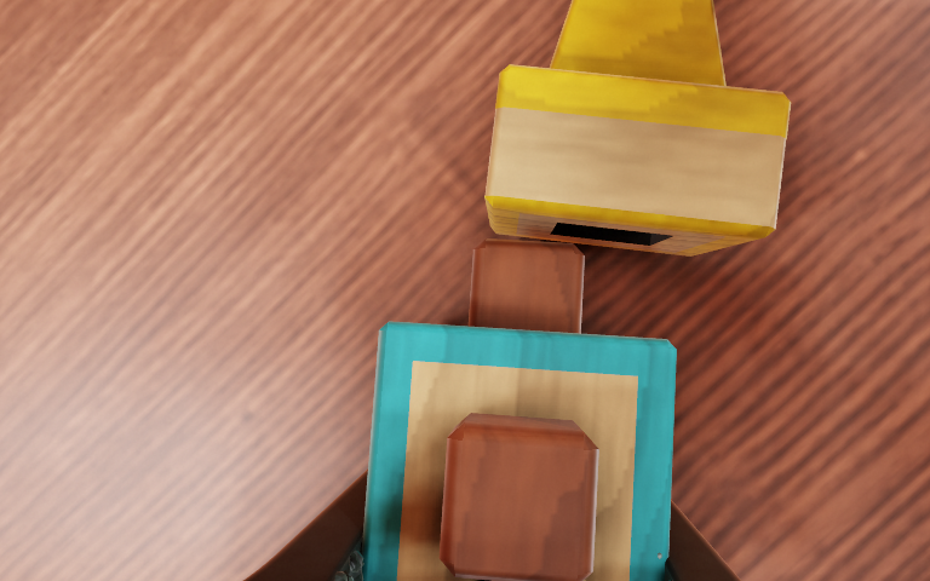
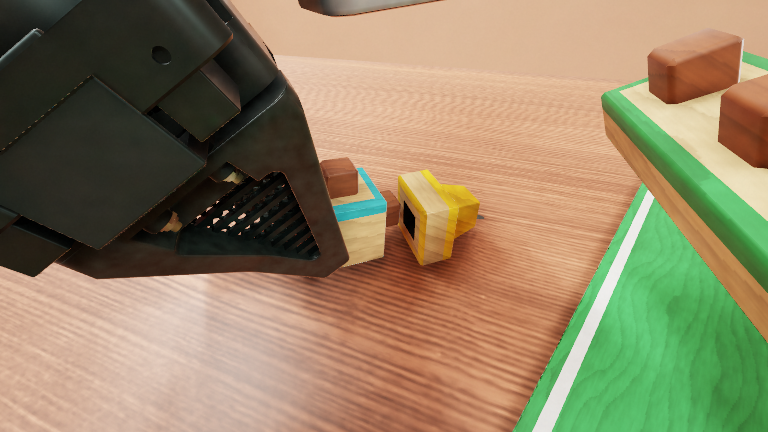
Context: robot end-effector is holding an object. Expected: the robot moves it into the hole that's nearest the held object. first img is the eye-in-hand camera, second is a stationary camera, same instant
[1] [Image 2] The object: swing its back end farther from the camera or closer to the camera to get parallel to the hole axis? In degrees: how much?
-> Farther, 5°
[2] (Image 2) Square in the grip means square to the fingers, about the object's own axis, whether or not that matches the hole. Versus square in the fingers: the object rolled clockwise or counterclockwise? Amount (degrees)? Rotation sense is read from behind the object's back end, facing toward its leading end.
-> Clockwise, 1°
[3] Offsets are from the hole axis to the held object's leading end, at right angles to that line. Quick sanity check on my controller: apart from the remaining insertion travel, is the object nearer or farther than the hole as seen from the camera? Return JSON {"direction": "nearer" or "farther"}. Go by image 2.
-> {"direction": "farther"}
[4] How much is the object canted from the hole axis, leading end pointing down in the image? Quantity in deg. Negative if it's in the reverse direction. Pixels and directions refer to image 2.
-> +1
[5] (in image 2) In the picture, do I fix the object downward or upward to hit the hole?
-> Fix it downward in the picture.
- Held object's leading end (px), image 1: (528, 247)
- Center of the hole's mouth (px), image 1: (607, 235)
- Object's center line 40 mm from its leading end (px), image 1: (509, 566)
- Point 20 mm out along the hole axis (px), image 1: (588, 388)
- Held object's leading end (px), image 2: (395, 206)
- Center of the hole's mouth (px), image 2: (408, 220)
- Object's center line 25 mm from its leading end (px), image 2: (345, 216)
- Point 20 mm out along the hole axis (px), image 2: (367, 230)
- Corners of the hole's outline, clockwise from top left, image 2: (403, 199), (415, 217), (414, 241), (403, 222)
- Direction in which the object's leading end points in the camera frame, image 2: [0.93, -0.19, 0.32]
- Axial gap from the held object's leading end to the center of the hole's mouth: 2.9 mm
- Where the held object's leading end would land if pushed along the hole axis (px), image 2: (401, 205)
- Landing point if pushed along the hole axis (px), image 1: (530, 225)
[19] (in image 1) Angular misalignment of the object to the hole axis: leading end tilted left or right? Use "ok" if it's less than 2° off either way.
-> Left
